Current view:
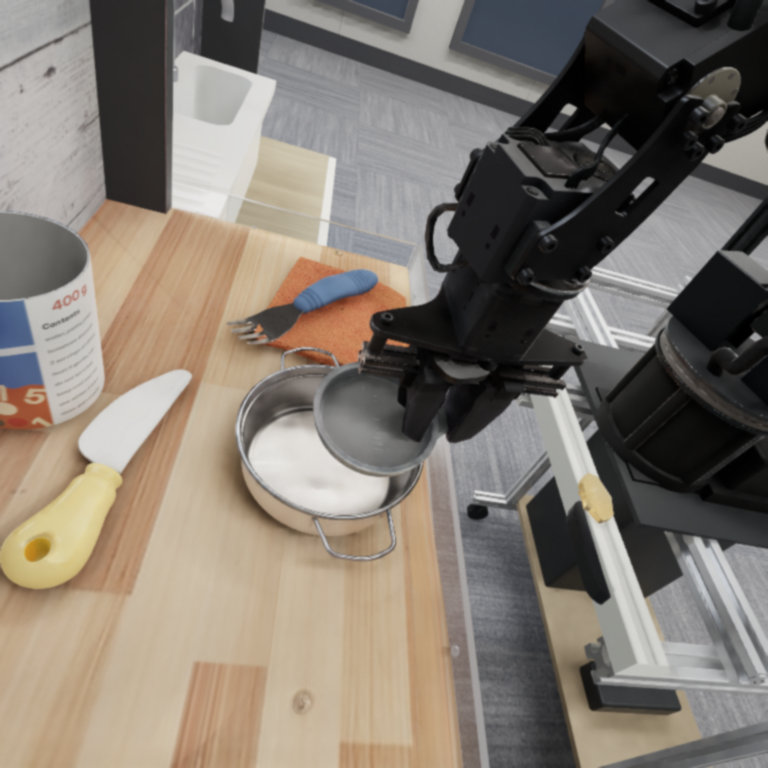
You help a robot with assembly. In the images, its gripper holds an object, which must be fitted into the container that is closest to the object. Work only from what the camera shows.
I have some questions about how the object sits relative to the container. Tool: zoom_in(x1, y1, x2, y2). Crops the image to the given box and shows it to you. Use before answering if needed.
zoom_in(190, 260, 560, 630)
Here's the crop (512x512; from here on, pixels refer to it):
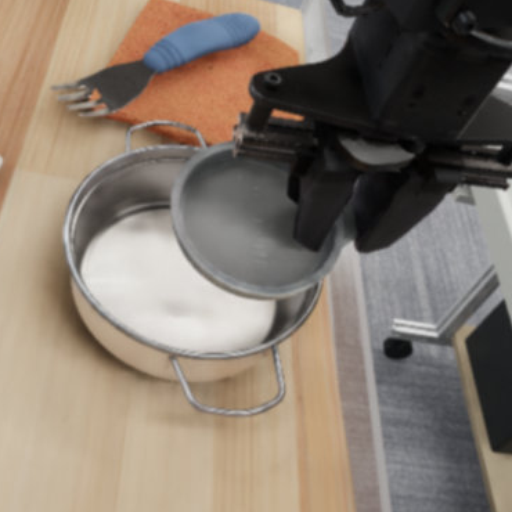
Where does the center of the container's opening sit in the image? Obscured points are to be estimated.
(200, 237)
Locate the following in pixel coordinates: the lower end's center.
(253, 224)
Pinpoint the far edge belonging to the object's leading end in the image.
(277, 164)
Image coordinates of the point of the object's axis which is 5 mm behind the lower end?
(257, 217)
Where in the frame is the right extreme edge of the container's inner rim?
(317, 285)
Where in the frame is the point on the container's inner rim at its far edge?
(235, 158)
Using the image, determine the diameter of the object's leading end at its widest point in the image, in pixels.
167 px
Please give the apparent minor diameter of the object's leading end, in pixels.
136 px
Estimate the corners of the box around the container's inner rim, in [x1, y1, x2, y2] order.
[70, 147, 318, 351]
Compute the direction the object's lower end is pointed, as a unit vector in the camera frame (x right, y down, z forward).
[-0.30, 0.56, 0.77]
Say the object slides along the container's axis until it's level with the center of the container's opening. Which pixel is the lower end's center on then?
(245, 242)
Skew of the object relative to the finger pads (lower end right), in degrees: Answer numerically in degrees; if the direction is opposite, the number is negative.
0
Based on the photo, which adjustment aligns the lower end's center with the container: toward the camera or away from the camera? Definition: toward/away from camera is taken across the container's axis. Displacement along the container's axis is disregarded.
Toward
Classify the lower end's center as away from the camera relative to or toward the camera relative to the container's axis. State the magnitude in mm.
Away, 6 mm
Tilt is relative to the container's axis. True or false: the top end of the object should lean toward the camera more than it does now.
False
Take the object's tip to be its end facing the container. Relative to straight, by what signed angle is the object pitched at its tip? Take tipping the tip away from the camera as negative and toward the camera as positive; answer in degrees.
-8°
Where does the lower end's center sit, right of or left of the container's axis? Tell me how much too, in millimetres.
Right, 16 mm
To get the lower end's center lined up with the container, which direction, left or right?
Left
